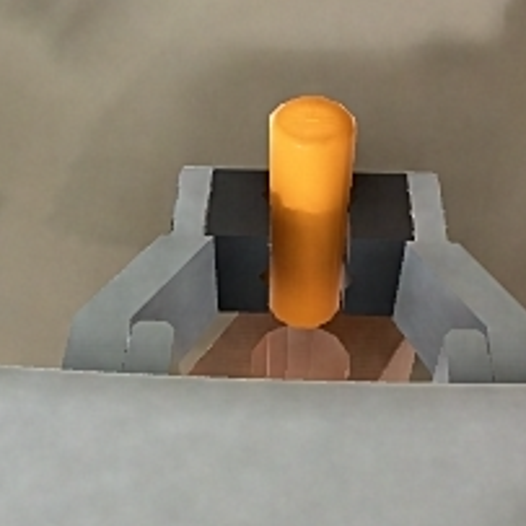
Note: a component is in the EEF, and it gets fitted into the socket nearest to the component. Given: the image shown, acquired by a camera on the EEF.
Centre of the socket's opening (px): (300, 362)
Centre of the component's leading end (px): (303, 304)
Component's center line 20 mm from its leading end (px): (307, 228)
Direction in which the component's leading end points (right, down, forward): [0.03, 0.69, 0.72]
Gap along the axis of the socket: 6.3 mm
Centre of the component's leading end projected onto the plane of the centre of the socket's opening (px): (302, 325)
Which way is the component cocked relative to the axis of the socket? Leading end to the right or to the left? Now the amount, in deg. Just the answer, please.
0 degrees
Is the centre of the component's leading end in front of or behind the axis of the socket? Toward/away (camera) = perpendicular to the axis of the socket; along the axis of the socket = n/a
Behind
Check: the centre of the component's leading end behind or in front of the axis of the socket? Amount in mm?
8.6 mm behind
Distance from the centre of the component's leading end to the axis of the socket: 8.6 mm
